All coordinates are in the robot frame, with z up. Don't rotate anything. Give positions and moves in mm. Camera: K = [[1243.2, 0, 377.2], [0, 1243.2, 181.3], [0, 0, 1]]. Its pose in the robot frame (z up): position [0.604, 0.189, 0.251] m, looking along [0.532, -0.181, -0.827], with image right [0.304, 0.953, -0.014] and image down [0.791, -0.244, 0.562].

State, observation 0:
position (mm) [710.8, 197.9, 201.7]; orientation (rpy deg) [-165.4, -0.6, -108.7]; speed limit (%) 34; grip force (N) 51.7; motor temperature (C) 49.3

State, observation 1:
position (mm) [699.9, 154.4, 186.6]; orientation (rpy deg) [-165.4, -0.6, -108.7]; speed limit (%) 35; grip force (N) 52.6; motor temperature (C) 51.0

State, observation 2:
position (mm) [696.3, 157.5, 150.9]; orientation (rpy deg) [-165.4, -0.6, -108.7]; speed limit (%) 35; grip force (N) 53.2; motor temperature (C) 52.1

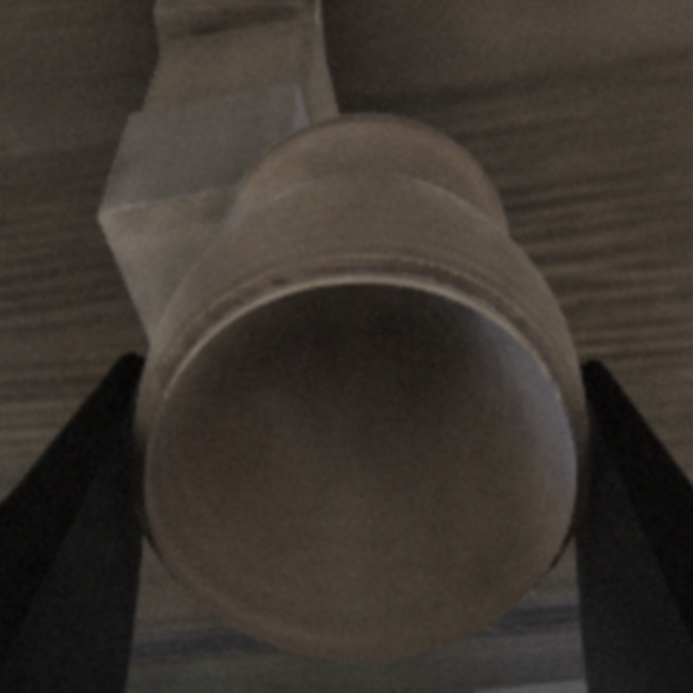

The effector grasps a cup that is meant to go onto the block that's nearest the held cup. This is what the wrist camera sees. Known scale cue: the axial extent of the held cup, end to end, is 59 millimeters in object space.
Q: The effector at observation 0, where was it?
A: [710.8, 197.9, 201.7]
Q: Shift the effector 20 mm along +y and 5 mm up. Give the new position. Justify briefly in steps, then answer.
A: Now at [696.3, 157.5, 150.9]
Move by [0.0, 20.0, 5.0]
x: 696.3 + 0.0 = 696.3
y: 157.5 + 20.0 = 177.5
z: 150.9 + 5.0 = 155.9
So: [696.3, 177.5, 155.9]
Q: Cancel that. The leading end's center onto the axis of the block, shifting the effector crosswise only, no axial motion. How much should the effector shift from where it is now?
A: [2.8, -24.4, 0.0]
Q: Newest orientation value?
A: [-165.4, -0.6, -108.7]
